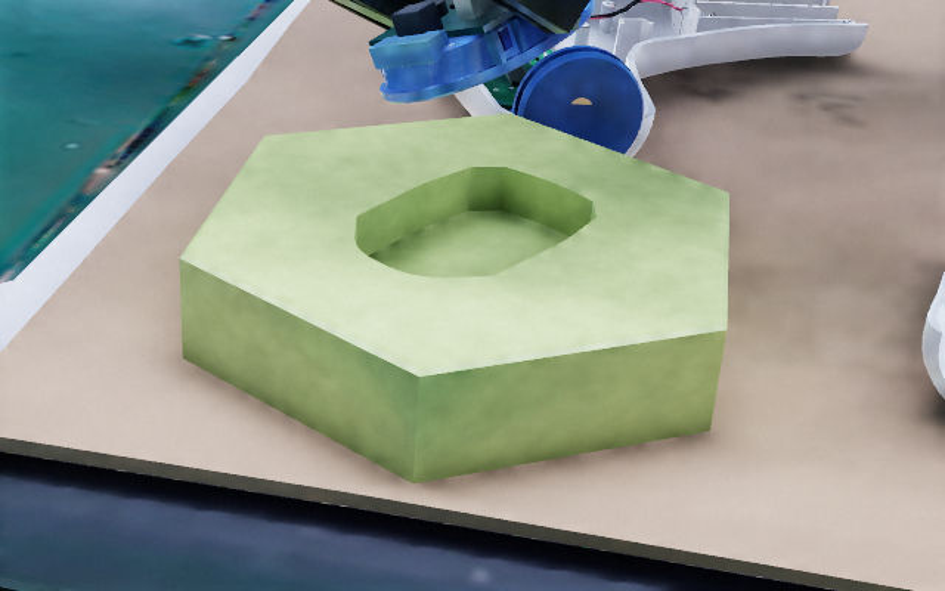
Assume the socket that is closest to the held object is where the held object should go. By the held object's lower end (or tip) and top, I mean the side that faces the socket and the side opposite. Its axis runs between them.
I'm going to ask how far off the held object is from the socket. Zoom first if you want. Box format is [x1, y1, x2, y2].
[210, 0, 700, 490]
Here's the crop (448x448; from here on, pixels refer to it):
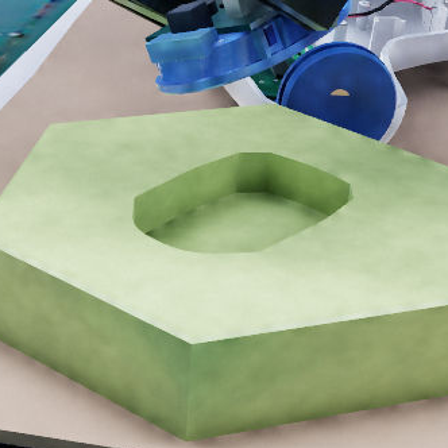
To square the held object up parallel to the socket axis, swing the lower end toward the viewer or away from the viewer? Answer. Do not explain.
away
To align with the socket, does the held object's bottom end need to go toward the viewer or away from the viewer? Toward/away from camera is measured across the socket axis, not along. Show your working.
Lower end at (257, 55), socket at (240, 201)
Gap along the axis ≈ 31.8 mm
Pushed straight in, it lands at (247, 196)
Its miss has a component of 5.9 px away from the viewer
Scale that way ≈ 2.09 px/mm
Offset = 5.9 / 2.09 = 2.8 mm
Answer: toward
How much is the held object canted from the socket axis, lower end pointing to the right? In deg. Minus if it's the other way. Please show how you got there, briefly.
Lower end at (257, 55)
10 mm back along its center line: (241, 8)
If it were straight, that would be at (260, 8)
The difference has a component of 18.9 px to the left
At about 5.01 px/mm, that's 18.9 / 5.01 = 3.8 mm
Its top leans asin(3.8 / 10) = 22° that way, so its lower end points to the right
Answer: 22
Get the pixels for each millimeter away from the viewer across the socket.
2.1
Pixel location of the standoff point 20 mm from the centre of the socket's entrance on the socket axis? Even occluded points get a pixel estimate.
(246, 114)
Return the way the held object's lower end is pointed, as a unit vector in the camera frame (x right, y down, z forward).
[0.31, 0.88, 0.36]
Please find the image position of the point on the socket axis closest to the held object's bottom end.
(250, 60)
